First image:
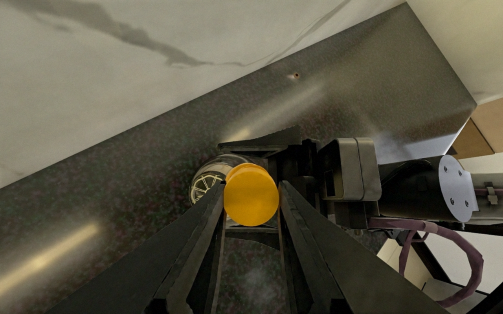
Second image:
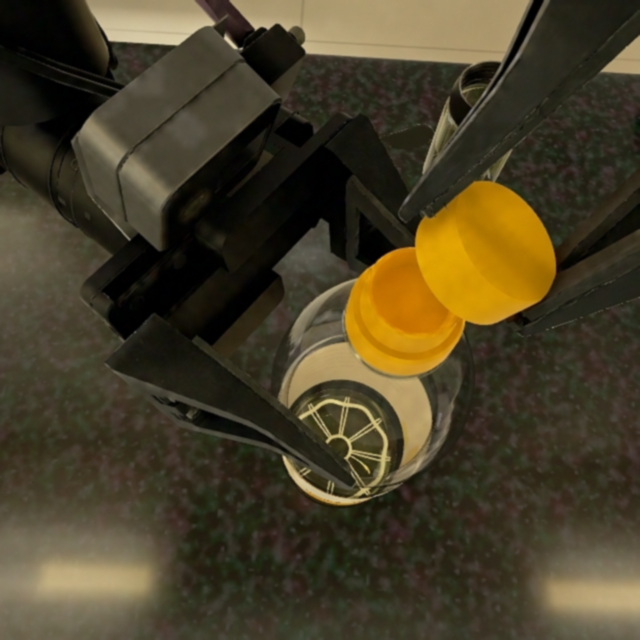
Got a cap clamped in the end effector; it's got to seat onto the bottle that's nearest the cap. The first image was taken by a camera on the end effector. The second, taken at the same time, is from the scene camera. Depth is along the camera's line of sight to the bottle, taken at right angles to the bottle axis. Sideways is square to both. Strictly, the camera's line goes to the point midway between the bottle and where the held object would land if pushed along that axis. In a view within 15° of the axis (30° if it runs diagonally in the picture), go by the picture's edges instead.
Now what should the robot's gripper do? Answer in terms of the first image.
Swing the cap's tail end 13° toward the top of the picture and 22° to the far side, pivoting on its leading end. Shift the cap 5 mm toward the top of the picture and 7 mm to the far side. Then slide it straight on.
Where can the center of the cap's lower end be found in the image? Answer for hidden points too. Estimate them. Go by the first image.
(251, 192)
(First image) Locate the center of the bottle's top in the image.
(254, 183)
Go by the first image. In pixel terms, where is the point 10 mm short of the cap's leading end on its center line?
(250, 197)
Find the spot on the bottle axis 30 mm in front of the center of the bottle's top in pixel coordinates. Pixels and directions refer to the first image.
(274, 178)
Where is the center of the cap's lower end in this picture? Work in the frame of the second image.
(466, 264)
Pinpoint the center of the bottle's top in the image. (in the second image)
(416, 290)
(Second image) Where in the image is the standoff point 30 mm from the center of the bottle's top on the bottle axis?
(447, 226)
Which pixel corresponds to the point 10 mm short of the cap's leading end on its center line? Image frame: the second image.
(499, 244)
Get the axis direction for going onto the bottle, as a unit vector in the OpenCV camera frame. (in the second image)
[-0.03, 0.37, 0.93]
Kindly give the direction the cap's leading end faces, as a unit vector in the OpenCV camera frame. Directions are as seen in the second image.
[-0.46, 0.35, 0.82]
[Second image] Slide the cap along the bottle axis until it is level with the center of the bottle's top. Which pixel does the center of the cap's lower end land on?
(452, 287)
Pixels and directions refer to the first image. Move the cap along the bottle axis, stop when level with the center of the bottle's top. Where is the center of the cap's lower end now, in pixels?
(244, 193)
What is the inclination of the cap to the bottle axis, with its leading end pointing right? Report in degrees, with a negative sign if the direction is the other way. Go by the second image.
-21
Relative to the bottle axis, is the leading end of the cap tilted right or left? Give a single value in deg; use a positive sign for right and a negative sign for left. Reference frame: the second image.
-21
